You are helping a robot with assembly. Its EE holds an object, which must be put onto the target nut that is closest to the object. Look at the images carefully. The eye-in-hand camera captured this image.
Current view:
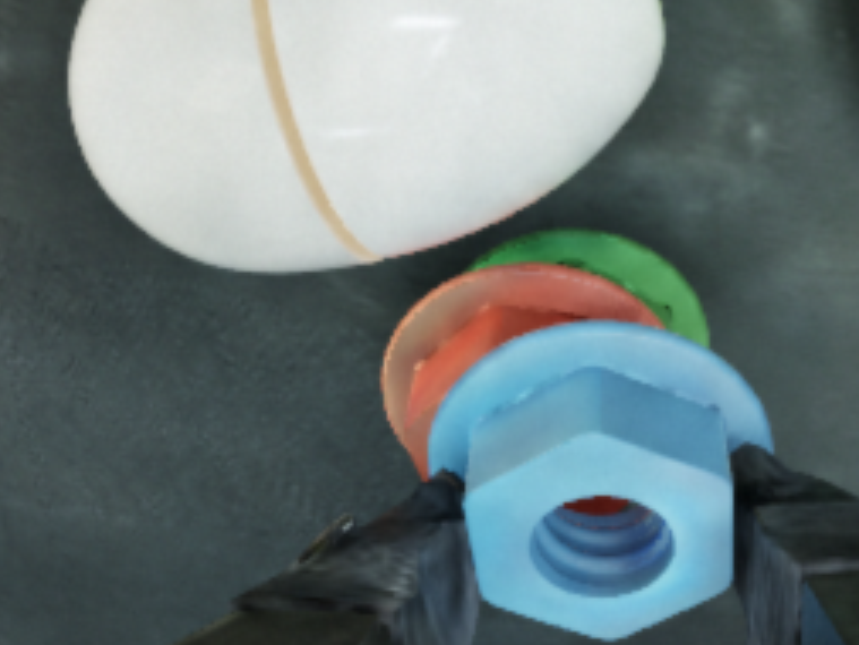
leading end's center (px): [600, 459]
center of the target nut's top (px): [530, 462]
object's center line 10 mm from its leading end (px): [601, 525]
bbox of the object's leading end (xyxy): [429, 316, 770, 576]
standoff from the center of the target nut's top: 0.3 cm
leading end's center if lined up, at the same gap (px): [529, 479]
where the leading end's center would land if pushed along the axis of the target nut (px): [599, 443]
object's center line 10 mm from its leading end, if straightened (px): [602, 527]
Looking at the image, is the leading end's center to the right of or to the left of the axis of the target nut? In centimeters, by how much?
0.7 cm right
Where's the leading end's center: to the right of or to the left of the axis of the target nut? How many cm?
0.7 cm right
